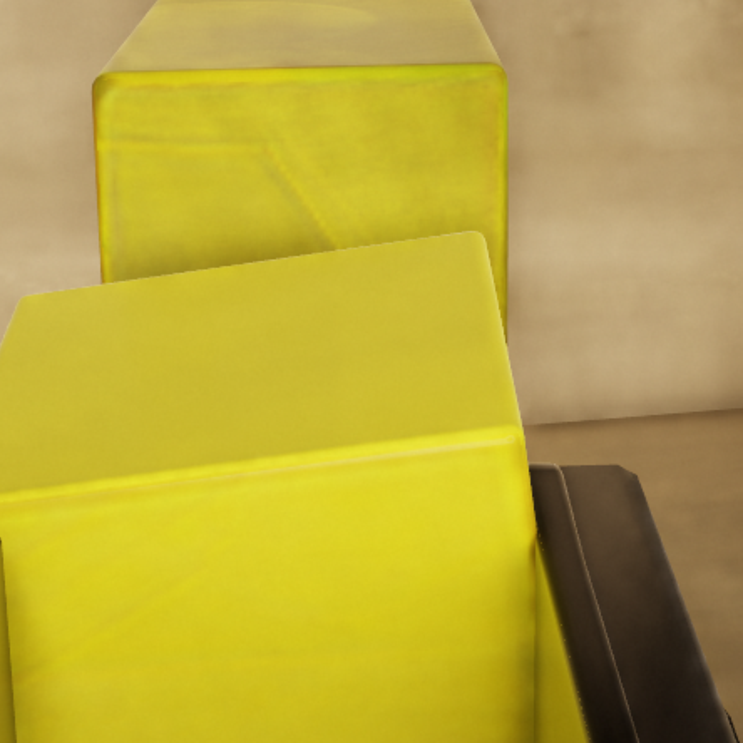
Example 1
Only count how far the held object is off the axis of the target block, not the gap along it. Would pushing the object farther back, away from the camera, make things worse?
Yes
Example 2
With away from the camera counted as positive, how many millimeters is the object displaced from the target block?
9 mm
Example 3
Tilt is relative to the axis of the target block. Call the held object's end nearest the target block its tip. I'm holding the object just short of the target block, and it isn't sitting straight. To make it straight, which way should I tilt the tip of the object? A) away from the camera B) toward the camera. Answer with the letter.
A
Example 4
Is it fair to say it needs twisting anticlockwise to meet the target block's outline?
No
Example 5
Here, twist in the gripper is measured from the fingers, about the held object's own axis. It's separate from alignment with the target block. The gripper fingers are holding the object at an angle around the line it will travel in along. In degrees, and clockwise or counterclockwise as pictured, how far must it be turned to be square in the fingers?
9 degrees, clockwise
